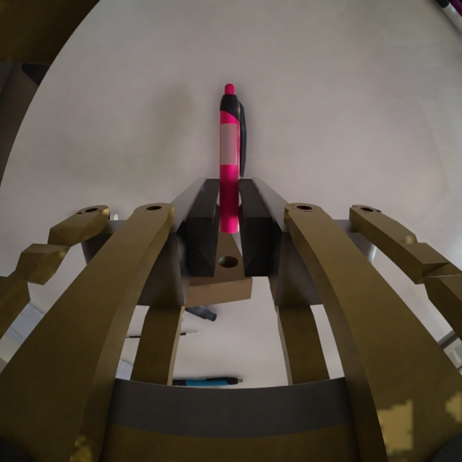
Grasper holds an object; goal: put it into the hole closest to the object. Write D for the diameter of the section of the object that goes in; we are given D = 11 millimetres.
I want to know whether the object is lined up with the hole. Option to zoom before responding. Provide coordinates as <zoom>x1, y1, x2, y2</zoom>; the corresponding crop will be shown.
<zoom>170, 180, 300, 310</zoom>
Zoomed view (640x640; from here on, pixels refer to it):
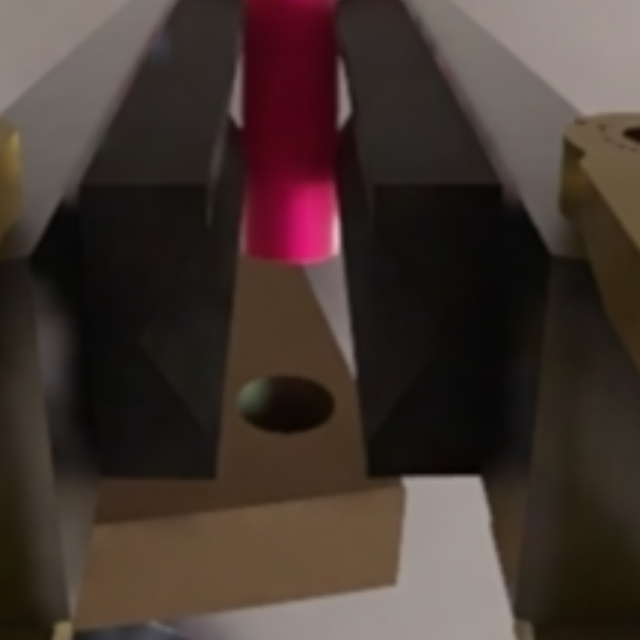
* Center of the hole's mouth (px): (285, 403)
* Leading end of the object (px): (290, 250)
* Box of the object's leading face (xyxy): [242, 238, 337, 262]
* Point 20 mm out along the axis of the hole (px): (288, 266)
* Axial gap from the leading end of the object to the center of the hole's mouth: 22 mm
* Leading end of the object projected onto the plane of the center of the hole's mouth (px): (287, 405)

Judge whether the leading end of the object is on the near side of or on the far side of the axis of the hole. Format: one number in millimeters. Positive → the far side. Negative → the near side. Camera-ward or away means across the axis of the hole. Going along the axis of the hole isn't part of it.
0

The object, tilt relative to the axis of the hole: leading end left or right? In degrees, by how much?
1 degree right

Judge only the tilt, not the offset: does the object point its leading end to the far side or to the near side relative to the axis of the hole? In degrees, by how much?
15 degrees to the near side

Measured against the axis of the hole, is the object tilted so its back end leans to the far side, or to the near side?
Far side
